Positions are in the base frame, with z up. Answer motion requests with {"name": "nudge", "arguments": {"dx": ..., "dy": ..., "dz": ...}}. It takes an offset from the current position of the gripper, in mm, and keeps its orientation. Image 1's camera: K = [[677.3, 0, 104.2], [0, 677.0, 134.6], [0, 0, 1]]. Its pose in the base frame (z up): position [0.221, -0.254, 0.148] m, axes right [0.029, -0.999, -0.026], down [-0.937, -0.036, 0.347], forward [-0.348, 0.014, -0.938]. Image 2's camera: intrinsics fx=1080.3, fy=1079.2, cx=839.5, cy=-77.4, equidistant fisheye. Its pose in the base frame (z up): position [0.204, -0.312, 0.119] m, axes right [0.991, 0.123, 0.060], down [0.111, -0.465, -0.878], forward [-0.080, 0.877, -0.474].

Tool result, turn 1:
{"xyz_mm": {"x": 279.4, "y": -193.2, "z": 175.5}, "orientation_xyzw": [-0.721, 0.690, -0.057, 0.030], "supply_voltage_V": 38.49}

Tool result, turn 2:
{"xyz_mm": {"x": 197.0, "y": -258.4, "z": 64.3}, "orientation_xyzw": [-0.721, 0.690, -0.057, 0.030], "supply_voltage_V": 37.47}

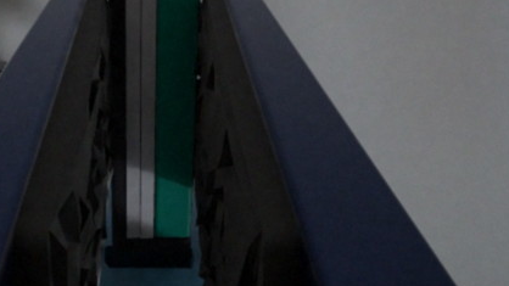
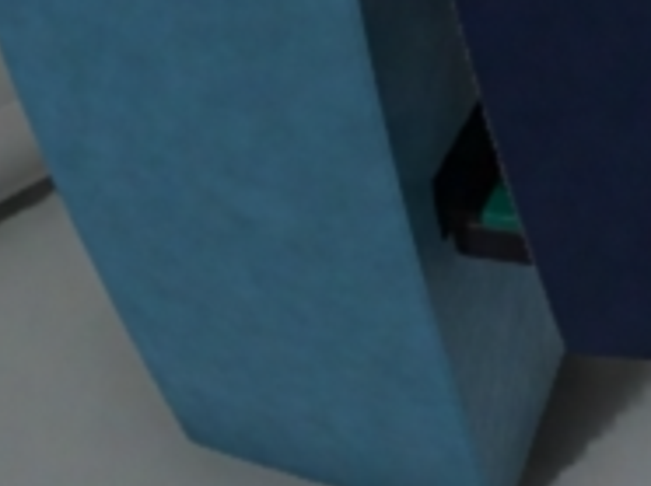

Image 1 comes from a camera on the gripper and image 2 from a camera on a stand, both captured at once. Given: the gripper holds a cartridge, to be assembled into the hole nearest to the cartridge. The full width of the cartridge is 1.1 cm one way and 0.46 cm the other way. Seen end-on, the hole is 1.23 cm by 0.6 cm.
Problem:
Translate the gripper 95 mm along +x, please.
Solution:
{"name": "nudge", "arguments": {"dx": 95.0, "dy": 0.0, "dz": 0.0}}
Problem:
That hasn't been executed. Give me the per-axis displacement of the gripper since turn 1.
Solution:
{"x": -82.4, "y": -65.2, "z": -111.2}
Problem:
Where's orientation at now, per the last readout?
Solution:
[-0.721, 0.690, -0.057, 0.030]
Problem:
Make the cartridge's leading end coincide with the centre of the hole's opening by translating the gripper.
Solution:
{"name": "nudge", "arguments": {"dx": -0.3, "dy": 0.4, "dz": 2.3}}
